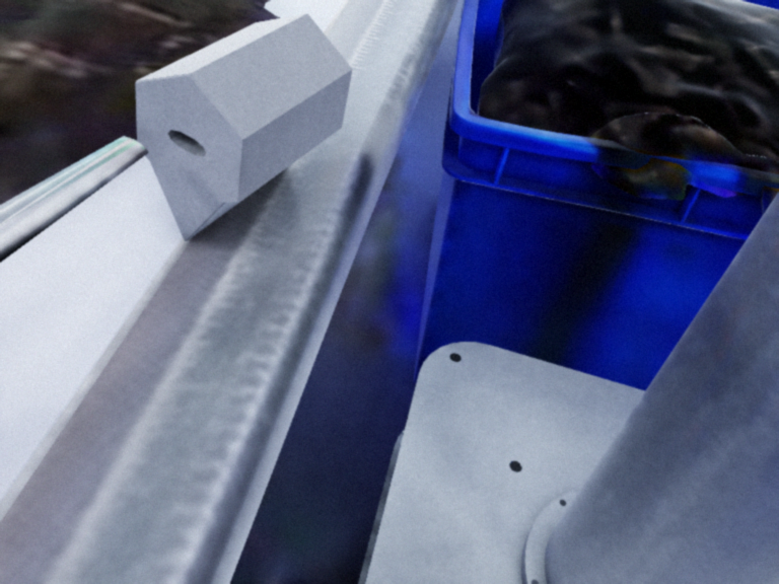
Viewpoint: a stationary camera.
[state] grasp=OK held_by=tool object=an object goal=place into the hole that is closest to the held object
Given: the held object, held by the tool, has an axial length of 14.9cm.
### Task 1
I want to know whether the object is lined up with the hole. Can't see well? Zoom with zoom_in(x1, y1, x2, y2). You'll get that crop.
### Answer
zoom_in(0, 30, 280, 310)
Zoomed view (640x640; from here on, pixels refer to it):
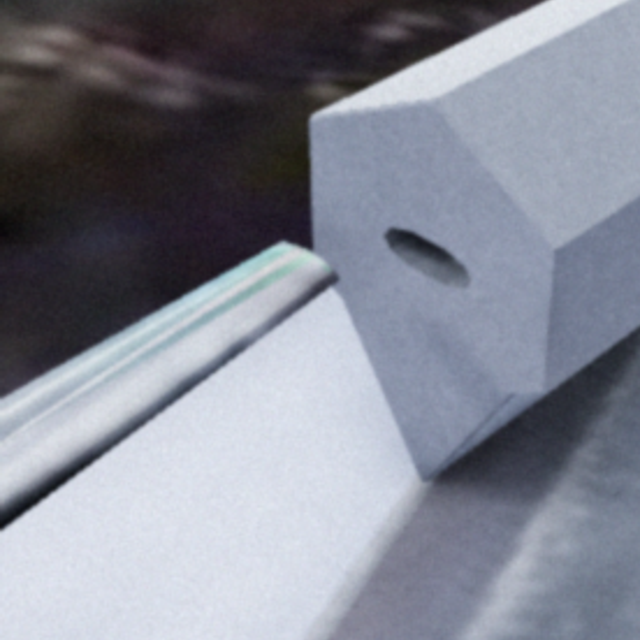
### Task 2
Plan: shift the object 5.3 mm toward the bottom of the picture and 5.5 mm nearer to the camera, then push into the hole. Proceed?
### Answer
Not yet. Tilt the object's back end 3° toward the top of the picture, pivoting on its leading end. Then make that move, and slide it straight in.
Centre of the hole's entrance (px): [427, 258]
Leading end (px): [314, 258]
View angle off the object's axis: 55°
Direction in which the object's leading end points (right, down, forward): [0.49, -0.58, 0.65]
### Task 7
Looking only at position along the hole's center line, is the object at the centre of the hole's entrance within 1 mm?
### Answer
No
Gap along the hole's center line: 7.3 mm
